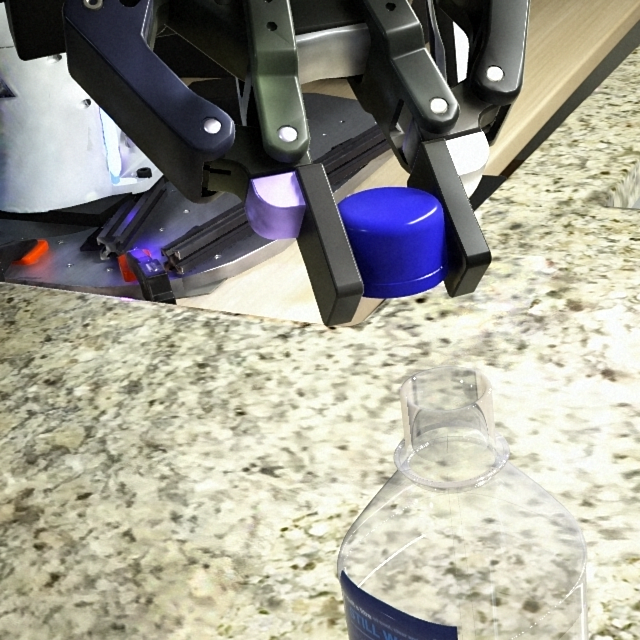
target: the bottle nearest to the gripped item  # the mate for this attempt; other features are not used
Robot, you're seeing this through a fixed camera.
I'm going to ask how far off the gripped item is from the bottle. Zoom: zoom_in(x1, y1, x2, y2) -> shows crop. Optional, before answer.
zoom_in(200, 50, 580, 430)
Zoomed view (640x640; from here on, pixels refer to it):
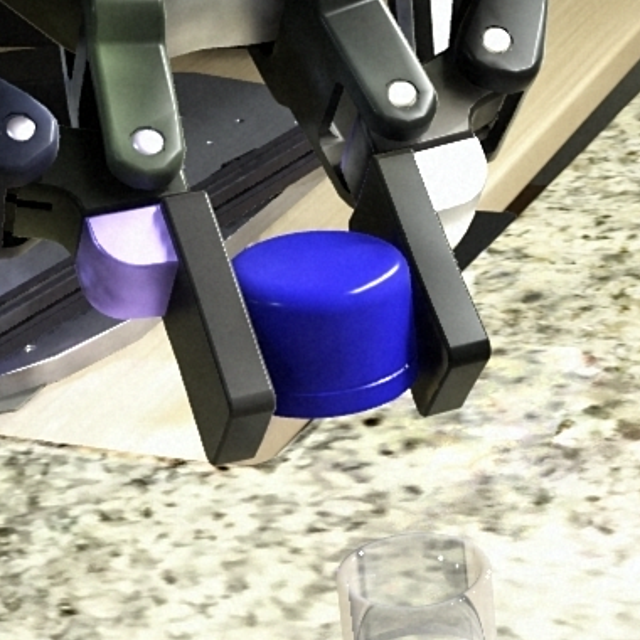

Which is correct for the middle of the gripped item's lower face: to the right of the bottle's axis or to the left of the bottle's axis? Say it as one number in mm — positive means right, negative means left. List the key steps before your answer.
Leading end at (321, 377), bottle at (413, 571)
Gap along the axis ≈ 35.6 mm
Pushed straight on, it lands at (343, 574)
Its miss has a component of 69.8 px left
Scale that way ≈ 6.17 px/mm
Offset = 69.8 / 6.17 = 11.3 mm
=> -11.3

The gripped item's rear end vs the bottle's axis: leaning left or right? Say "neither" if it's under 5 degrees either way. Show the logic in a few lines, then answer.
Leading end at (321, 377)
10 mm back along its center line: (317, 318)
If it were straight, that would be at (315, 318)
The difference has a component of 2.0 px right
At about 6.53 px/mm, that's 2.0 / 6.53 = 0.3 mm
Its rear end leans asin(0.3 / 10) = 2° that way, so its leading end points left
=> neither

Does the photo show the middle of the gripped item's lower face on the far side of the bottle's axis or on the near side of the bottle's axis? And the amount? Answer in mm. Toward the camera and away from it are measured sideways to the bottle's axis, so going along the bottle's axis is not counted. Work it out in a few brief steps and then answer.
Leading end at (321, 377), bottle at (413, 571)
Gap along the axis ≈ 35.6 mm
Pushed straight on, it lands at (343, 574)
Its miss has a component of 3.9 px to the far side
Scale that way ≈ 3.13 px/mm
Offset = 3.9 / 3.13 = 1.2 mm
=> far side, 1.2 mm
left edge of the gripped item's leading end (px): (226, 384)
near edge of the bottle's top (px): (418, 612)
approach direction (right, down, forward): [0.12, 0.88, 0.45]
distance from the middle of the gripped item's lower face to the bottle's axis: 11.4 mm
